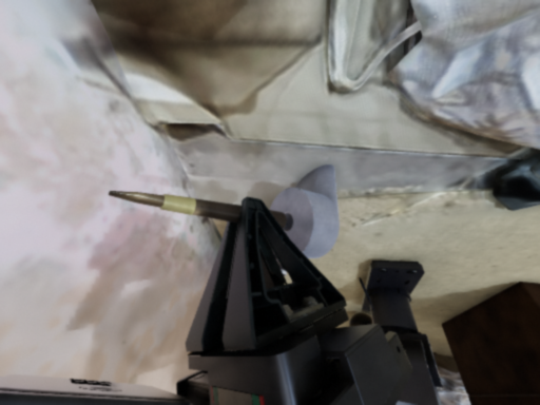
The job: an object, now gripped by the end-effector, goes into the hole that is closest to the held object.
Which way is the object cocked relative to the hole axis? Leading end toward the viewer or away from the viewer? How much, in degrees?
6° away
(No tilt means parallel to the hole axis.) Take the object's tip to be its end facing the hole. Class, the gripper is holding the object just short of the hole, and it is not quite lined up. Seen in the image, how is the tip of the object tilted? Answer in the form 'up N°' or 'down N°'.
down 2°
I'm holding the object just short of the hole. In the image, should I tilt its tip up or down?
Up
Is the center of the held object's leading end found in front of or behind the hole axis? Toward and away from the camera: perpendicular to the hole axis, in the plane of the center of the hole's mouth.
In front
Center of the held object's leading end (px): [281, 220]
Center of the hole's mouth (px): [287, 222]
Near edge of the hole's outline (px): [293, 222]
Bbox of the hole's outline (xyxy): [281, 213, 293, 231]
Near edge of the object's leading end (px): [287, 221]
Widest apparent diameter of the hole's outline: 18 px
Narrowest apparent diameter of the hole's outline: 12 px
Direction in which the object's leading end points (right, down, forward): [0.74, 0.17, 0.65]
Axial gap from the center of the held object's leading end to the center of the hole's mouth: 11 mm
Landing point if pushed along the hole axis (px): [291, 222]
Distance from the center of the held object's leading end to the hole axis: 5 mm
